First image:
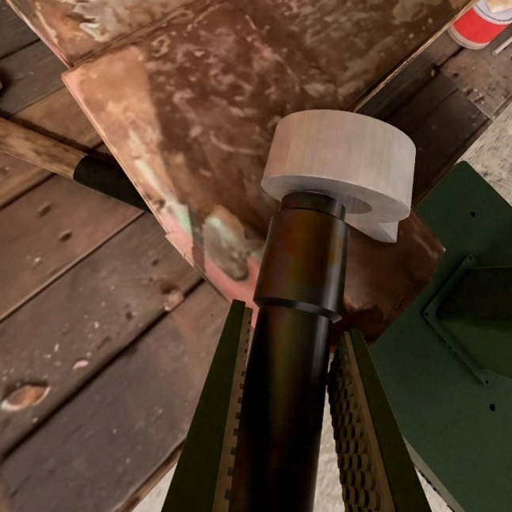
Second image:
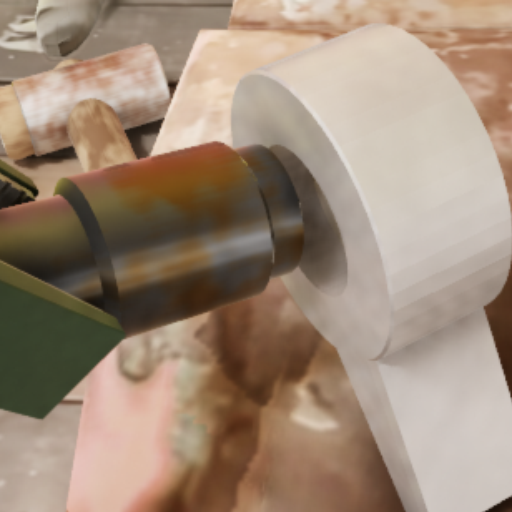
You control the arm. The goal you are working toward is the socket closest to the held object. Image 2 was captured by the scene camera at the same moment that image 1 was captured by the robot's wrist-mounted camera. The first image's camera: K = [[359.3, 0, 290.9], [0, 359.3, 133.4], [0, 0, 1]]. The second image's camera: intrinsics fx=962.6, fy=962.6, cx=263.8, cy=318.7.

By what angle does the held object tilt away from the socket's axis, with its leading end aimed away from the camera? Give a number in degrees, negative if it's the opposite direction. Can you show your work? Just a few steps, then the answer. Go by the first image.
If it were straight, the held object would be seen about 76° from end-on
It's seen about 66° from end-on
Its back end leans 76 - 66 = 10° towards the camera, so its leading end points away from the camera
So: +10

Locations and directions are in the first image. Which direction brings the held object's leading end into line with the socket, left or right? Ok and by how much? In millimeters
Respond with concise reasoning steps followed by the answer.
Leading end at (313, 202), socket at (332, 202)
Gap along the axis ≈ 2.2 mm
Pushed straight in, it lands at (314, 198)
Its miss has a component of 18.3 px left
Scale that way ≈ 2.25 px/mm
Offset = 18.3 / 2.25 = 8.1 mm
So: 8.1 mm right
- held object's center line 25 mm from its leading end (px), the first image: (304, 259)
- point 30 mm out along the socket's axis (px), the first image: (319, 272)
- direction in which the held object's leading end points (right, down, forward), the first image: [0.18, -0.80, 0.57]
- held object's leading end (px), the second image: (275, 207)
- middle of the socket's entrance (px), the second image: (303, 222)
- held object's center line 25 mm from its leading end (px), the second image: (172, 237)
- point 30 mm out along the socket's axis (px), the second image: (177, 279)
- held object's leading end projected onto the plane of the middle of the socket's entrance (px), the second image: (284, 203)

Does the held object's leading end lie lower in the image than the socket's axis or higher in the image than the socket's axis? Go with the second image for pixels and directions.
higher

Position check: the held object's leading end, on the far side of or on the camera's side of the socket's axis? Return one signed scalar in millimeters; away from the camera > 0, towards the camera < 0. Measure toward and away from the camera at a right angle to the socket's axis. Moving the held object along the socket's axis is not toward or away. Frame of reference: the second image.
+6.2

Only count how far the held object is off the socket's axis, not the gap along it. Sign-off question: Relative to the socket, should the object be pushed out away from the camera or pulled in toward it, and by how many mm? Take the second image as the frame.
In toward the camera, 6.2 mm
